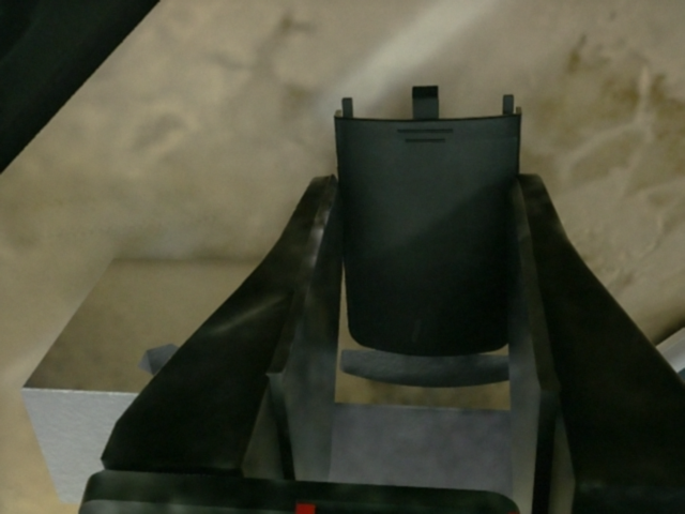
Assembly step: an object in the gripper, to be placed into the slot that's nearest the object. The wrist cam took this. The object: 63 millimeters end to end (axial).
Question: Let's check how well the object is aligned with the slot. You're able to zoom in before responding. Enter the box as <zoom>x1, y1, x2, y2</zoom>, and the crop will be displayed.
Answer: <zoom>265, 30, 685, 450</zoom>
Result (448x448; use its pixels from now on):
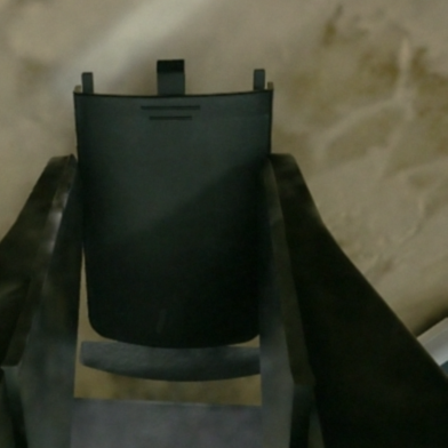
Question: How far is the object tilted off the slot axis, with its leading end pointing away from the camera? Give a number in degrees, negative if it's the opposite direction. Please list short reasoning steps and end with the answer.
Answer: Leading end at x=175, y=341
50 mm back along its center line: x=171, y=122
If it were straight, that would be at x=172, y=131
The difference has a component of 10.7 px farther from the camera
At about 2.2 px/mm, that's 10.7 / 2.2 = 4.9 mm
Its rear end leans asin(4.9 / 50) = 6° that way, so its leading end points closer to the camera
Answer: -6
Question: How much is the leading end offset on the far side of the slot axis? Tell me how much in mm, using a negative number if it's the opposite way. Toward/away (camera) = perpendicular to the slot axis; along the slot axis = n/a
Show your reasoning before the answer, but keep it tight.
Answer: Leading end at x=175, y=341, slot at x=173, y=362
Gap along the axis ≈ 4.6 mm
Pushed straight in, it lands at x=175, y=357
Its miss has a component of 4.5 px farther from the camera
Scale that way ≈ 2.93 px/mm
Offset = 4.5 / 2.93 = 1.5 mm
Answer: 1.5
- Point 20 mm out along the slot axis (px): x=172, y=287
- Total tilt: 6 degrees
